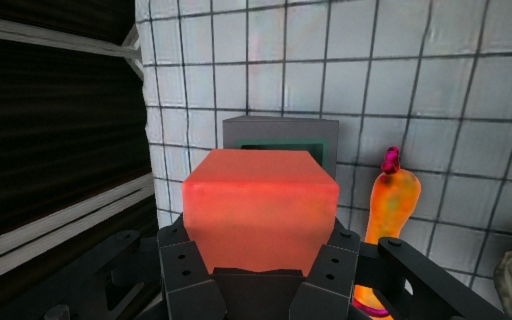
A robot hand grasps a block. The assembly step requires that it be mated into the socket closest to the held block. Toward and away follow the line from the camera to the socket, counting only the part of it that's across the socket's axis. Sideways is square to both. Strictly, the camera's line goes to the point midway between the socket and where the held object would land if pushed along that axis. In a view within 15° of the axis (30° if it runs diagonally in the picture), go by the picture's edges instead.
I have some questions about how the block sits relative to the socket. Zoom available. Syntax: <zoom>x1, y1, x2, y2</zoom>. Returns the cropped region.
<zoom>120, 80, 350, 310</zoom>
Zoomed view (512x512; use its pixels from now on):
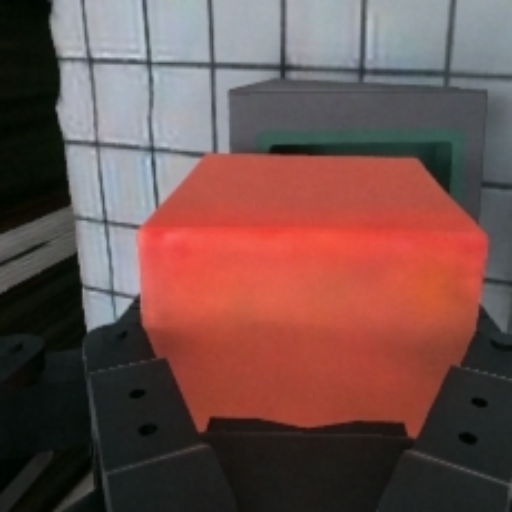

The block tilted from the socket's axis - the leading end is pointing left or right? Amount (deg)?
9° right

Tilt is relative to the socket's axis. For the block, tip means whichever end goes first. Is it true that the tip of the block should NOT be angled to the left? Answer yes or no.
no

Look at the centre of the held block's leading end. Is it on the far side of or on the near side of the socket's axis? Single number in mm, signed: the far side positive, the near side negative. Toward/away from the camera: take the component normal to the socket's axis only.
-12

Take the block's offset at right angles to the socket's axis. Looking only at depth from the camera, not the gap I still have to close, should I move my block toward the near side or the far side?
Toward the far side.

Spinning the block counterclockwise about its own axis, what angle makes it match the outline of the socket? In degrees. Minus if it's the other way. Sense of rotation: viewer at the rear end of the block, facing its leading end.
+1
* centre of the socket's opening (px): (361, 232)
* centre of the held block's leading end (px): (308, 253)
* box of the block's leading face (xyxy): [203, 152, 418, 345]
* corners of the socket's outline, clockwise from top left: (269, 144), (452, 141), (443, 312), (271, 322)
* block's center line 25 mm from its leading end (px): (308, 289)
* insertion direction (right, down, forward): [-0.12, -0.19, 0.97]
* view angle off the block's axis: 24°
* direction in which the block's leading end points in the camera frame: [0.02, -0.28, 0.96]
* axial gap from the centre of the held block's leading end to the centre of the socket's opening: 23 mm
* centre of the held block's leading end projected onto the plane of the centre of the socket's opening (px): (300, 234)
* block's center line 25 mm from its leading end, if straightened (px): (320, 282)
